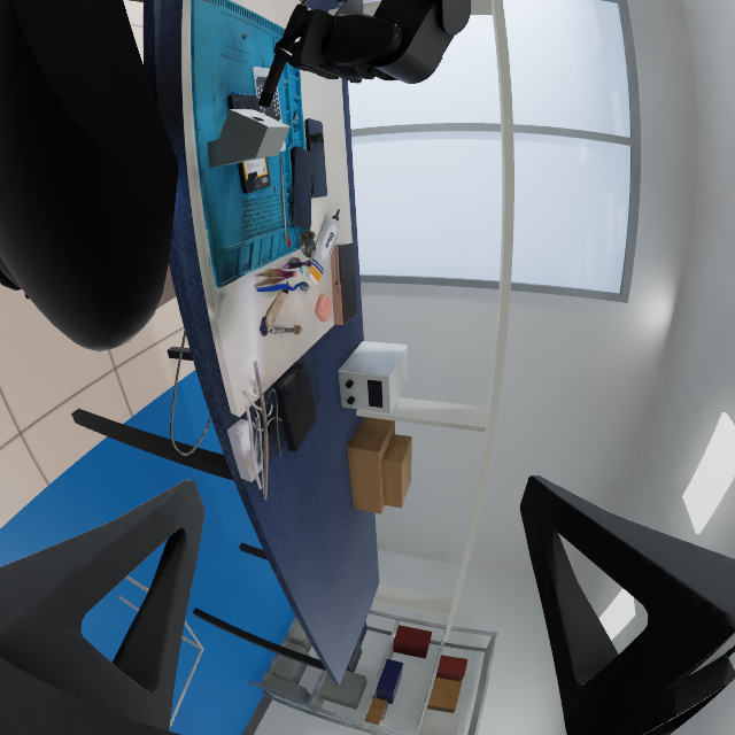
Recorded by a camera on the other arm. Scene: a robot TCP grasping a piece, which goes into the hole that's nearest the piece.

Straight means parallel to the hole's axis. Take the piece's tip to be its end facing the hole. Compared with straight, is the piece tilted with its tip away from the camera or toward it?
It's tilted with its tip toward the camera.
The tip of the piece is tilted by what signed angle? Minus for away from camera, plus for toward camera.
+5°
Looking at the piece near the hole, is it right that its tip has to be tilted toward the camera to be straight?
No
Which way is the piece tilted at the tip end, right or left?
Right
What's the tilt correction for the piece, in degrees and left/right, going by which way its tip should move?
4° left
